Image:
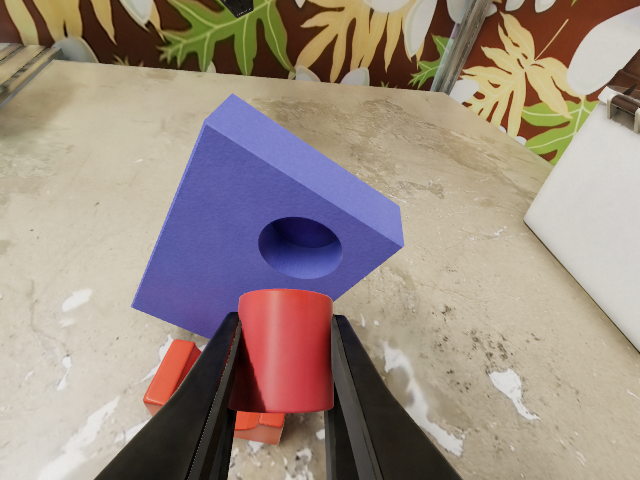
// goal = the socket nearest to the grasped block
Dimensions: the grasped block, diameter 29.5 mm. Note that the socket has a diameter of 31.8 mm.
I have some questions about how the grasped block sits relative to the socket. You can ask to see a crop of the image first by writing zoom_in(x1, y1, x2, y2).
zoom_in(120, 170, 430, 480)
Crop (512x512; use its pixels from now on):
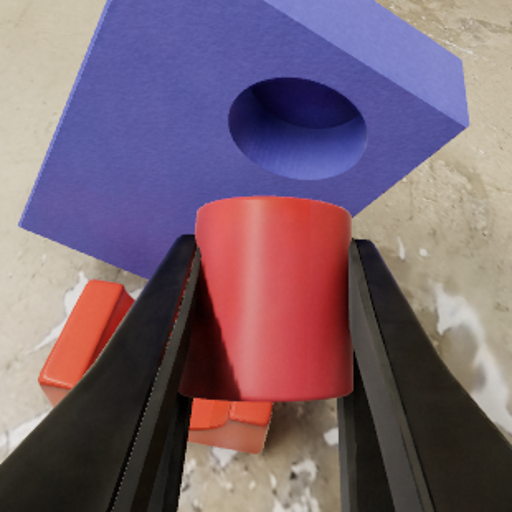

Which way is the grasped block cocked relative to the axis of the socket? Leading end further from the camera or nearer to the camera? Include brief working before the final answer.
If it were straight, the grasped block would be seen about 54° from end-on
It's seen about 78° from end-on
Its rear end leans 78 - 54 = 24° further from the camera, so its leading end points nearer to the camera
So: Nearer

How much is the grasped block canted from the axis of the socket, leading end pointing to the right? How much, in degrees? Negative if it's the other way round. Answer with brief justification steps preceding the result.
Leading end at (275, 213)
30 mm back along its center line: (266, 389)
If it were straight, that would be at (236, 375)
The difference has a component of 34.9 px to the right
At about 6.25 px/mm, that's 34.9 / 6.25 = 5.6 mm
Its rear end leans asin(5.6 / 30) = 11° that way, so its leading end points to the left
So: -11
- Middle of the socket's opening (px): (297, 133)
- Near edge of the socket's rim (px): (310, 79)
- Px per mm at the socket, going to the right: 4.4
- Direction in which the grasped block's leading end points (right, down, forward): [0.01, -0.92, 0.39]
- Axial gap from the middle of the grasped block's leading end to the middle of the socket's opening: 22.5 mm
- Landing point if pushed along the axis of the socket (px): (295, 133)
